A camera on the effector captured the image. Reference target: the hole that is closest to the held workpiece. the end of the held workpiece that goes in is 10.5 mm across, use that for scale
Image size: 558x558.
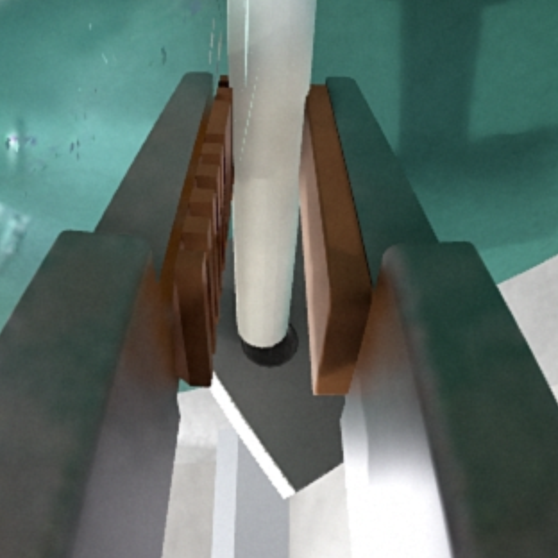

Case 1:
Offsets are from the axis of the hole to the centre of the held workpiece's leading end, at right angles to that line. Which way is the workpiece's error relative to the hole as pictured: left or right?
Left
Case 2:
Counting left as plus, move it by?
-1.7 mm
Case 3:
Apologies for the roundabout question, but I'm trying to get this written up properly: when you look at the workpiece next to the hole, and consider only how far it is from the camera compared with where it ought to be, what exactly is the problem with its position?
It's too far from the camera
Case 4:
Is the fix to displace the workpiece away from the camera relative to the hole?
No
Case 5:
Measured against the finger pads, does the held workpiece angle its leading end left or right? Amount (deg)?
0°
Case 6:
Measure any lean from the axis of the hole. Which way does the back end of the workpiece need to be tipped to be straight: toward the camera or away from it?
The back end needs to be tipped toward the camera.
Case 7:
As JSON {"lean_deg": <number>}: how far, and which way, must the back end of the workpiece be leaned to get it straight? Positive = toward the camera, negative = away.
{"lean_deg": 9}
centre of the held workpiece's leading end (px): [262, 328]
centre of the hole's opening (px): [269, 341]
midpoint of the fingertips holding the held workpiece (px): [268, 126]
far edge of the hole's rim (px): [271, 317]
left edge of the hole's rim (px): [243, 339]
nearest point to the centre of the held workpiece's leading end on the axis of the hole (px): [270, 338]
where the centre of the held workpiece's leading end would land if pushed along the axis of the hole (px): [262, 330]
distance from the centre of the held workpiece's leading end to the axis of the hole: 2.9 mm
